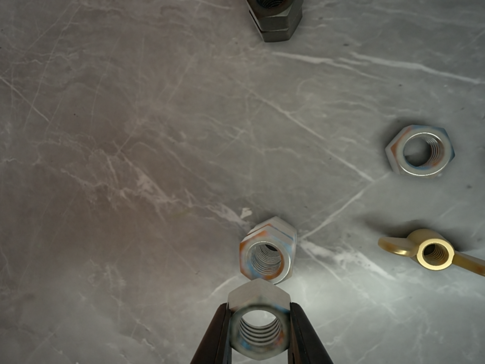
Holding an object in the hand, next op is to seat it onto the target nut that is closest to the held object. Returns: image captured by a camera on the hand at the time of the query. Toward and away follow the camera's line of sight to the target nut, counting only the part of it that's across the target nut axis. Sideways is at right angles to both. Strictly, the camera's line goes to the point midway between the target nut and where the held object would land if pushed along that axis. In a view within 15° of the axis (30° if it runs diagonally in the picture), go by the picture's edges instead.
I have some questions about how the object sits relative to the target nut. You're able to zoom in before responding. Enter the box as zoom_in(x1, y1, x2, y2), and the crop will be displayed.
zoom_in(180, 174, 370, 364)
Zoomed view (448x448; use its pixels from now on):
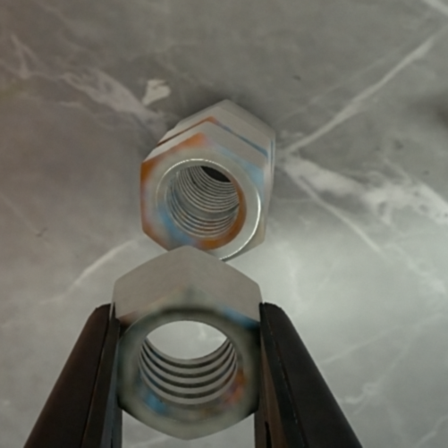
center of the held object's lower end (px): (186, 314)
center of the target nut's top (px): (198, 205)
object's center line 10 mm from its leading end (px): (187, 359)
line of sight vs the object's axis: 36.6 degrees
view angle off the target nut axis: 23.5 degrees
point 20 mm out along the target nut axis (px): (176, 253)
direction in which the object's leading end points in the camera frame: [0.04, -0.19, 0.98]
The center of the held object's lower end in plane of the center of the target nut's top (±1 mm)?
no
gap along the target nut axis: 15.3 mm
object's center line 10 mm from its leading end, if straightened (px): (172, 351)
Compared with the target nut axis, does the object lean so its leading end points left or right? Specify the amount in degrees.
left, 13.7 degrees
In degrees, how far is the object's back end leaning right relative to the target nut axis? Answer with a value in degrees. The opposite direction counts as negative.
13.7
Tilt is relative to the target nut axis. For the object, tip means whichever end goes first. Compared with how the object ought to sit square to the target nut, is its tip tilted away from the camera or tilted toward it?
Toward it
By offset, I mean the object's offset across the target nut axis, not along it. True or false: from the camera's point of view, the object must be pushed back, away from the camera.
False
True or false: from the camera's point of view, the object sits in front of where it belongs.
False
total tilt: 13.8 degrees
